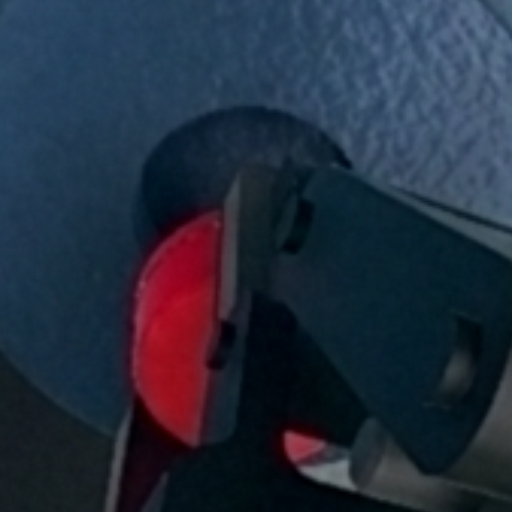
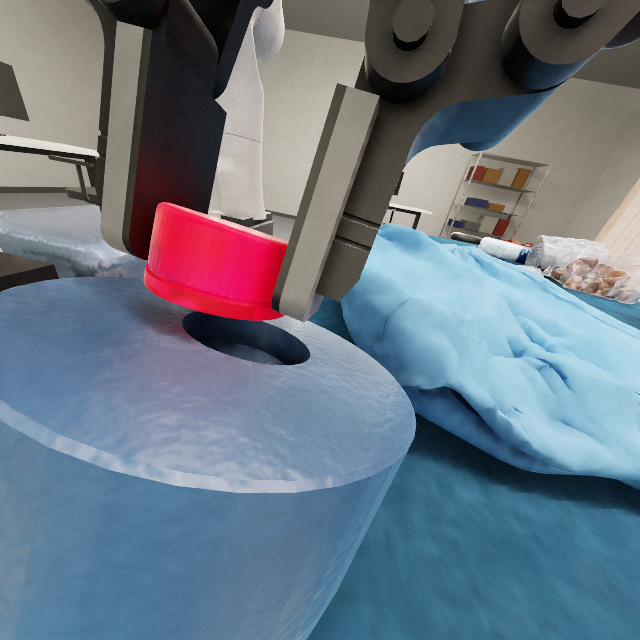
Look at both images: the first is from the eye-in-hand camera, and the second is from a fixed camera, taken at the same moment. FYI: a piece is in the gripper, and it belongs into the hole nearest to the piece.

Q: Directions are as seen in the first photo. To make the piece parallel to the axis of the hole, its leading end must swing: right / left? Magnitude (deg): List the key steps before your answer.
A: Leading end at (252, 306)
10 mm back along its center line: (253, 348)
If it were straight, that would be at (246, 346)
The difference has a component of 7.0 px right
At about 7.87 px/mm, that's 7.0 / 7.87 = 0.9 mm
Its tail end leans asin(0.9 / 10) = 5° that way, so its leading end points left
Final answer: Right, 5°

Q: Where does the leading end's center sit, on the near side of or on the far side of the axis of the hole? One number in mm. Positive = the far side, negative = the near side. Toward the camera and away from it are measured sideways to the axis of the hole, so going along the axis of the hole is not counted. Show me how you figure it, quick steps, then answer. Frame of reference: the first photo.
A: The first photo: leading end at (252, 306), hole at (247, 216)
The second photo: leading end at (223, 293), hole at (251, 334)
Let g be the gap along the axis, d the offset away from the first photo's camera, and s the offset to the right in the first photo
s ≈ 2.7 mm
In the first photo it looks 11.8 mm out along the axis: 0.46 g + 0.89 d - 0.01 s = 11.8
In the second photo it looks 7.5 mm out along the axis: 0.95 g + 0.03 d - 0.32 s = 7.5
Solving: g = 8.5 mm, d = 8.9 mm
Final answer: 8.9

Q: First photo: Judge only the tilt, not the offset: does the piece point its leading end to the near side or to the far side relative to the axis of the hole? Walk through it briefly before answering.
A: Leading end at (252, 306)
10 mm back along its center line: (253, 348)
If it were straight, that would be at (246, 346)
The difference has a component of 1.9 px to the far side
At about 6.53 px/mm, that's 1.9 / 6.53 = 0.3 mm
Its tail end leans asin(0.3 / 10) = 2° that way, so its leading end points to the near side
Final answer: Near side

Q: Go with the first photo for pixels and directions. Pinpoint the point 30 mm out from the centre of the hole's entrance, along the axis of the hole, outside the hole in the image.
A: (226, 332)

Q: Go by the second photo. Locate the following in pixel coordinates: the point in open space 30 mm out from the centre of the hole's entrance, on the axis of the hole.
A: (287, 221)

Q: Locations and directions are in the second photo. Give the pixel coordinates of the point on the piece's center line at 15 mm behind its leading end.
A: (237, 231)

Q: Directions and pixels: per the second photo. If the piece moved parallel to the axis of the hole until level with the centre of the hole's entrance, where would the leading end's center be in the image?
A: (214, 326)

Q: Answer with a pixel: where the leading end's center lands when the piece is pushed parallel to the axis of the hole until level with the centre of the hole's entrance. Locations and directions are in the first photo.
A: (257, 275)
